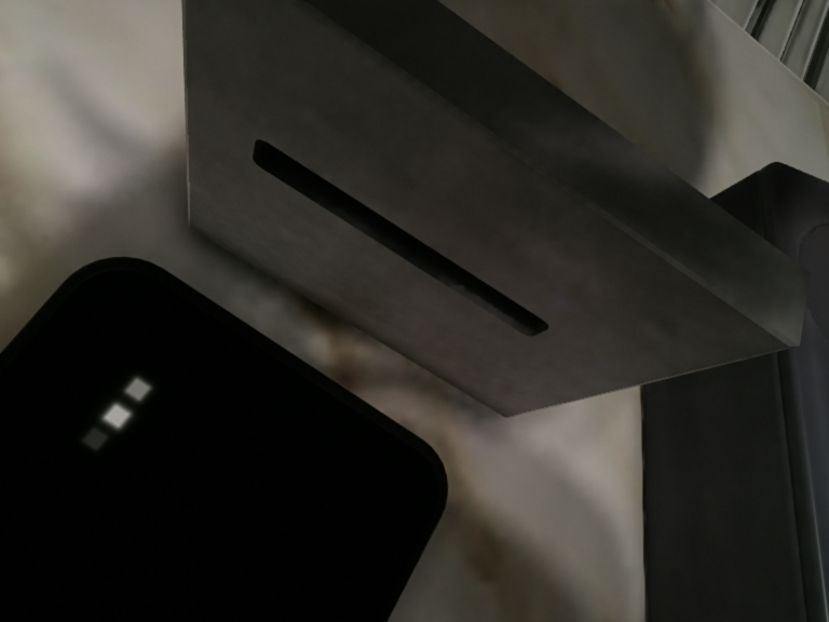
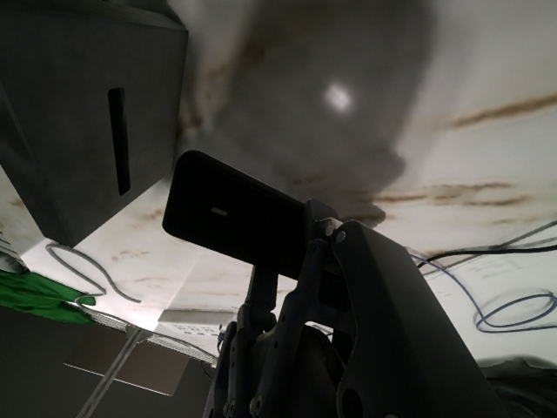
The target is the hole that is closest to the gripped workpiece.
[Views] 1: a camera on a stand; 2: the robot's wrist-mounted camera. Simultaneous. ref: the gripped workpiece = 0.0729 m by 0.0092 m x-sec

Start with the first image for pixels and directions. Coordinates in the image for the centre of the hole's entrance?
(404, 245)

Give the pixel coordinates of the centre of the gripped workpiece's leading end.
(298, 359)

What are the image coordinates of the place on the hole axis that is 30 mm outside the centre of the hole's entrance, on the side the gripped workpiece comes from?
(338, 361)

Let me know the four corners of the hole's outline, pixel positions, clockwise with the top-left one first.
(256, 135), (553, 326), (529, 338), (251, 162)

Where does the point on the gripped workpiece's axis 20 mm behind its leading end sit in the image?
(229, 461)

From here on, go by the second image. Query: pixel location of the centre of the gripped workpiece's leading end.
(170, 193)

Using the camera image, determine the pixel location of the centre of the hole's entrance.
(121, 151)

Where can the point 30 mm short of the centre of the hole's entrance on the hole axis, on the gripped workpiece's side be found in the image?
(169, 175)

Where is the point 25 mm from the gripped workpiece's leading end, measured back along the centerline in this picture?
(209, 210)

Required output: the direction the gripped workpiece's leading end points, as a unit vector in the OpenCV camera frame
[-0.87, -0.41, -0.29]

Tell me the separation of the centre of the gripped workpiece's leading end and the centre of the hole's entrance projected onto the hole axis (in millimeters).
36

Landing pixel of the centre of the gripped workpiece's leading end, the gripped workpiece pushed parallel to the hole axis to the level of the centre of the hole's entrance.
(112, 165)

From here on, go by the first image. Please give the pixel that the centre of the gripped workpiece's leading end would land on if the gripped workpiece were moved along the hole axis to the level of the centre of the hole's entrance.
(386, 212)

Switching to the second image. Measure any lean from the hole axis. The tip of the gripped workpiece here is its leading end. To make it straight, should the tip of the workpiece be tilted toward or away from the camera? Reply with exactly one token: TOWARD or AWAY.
AWAY

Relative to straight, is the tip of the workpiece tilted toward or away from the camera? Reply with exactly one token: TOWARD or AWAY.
TOWARD

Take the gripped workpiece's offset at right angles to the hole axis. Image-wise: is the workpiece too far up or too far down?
Too far down

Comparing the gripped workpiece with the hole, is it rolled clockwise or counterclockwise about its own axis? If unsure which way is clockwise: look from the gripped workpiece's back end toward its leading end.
clockwise

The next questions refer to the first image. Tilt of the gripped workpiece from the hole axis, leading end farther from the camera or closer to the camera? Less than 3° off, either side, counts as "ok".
closer

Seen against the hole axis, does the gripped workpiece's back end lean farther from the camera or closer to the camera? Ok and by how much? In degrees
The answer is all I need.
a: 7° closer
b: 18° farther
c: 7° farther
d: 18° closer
c
